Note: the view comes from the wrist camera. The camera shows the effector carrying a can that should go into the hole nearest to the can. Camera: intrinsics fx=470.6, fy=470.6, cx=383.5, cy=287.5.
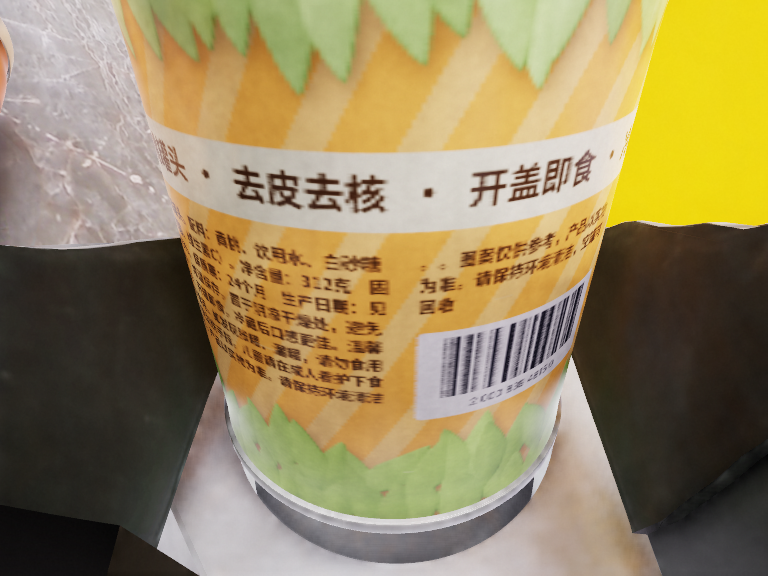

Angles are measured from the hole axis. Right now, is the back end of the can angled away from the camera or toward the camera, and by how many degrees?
Away from the camera, 10 degrees
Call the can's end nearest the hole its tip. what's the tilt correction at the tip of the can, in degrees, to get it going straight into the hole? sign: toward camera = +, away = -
-10°
